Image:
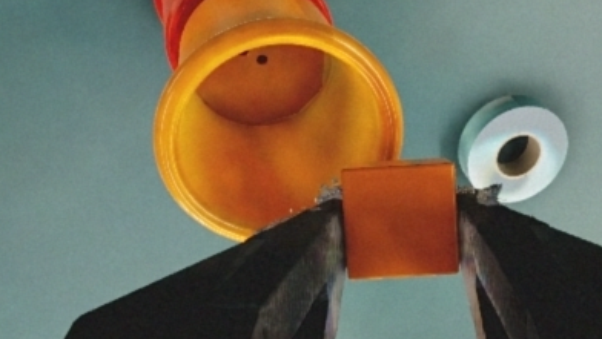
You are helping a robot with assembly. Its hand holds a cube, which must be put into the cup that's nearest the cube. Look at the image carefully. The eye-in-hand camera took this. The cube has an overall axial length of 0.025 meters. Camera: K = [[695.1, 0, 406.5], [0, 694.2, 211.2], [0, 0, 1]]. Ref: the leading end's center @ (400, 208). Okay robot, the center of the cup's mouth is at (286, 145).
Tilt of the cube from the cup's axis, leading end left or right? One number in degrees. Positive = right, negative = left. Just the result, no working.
5.6
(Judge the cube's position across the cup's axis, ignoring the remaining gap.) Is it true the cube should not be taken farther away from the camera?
Yes
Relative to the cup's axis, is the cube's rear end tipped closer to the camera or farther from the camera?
closer
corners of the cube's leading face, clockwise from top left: (348, 162), (446, 157), (451, 253), (354, 259)
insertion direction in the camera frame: [-0.27, -0.53, 0.81]
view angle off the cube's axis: 6.9°
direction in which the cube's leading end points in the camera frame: [-0.01, -0.12, 0.99]
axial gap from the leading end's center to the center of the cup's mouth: 8 mm
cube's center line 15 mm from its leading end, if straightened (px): (417, 241)
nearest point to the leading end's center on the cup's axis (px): (290, 161)
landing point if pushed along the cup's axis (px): (392, 192)
